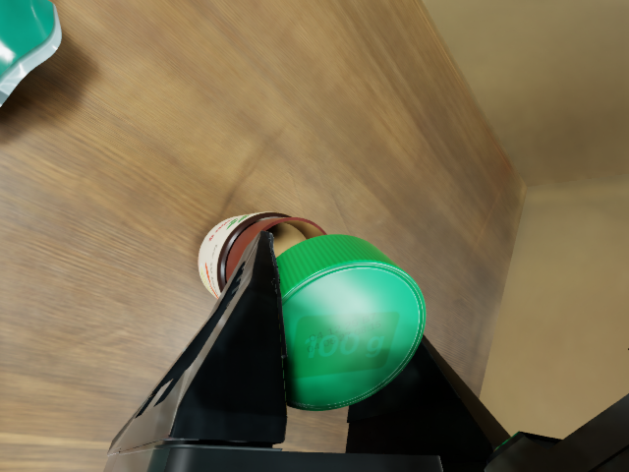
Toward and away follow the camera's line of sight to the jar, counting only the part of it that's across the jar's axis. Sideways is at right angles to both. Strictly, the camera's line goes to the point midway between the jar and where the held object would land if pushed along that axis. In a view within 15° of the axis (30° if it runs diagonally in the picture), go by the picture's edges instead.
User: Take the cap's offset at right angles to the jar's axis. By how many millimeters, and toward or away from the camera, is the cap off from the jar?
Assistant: 4 mm away from the camera.

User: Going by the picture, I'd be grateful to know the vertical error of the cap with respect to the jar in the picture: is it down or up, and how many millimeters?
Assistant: Down, 10 mm

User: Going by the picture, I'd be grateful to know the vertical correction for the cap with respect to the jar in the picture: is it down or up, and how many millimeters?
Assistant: Up, 10 mm

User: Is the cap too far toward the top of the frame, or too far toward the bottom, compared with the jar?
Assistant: Too far toward the bottom

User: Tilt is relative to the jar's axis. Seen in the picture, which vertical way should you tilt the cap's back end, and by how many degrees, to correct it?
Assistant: Up, 23.9°

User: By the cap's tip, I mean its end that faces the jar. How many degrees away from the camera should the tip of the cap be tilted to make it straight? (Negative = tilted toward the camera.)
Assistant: -9.4°

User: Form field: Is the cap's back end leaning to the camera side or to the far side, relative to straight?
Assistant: The back end leans 9.4° to the camera side.
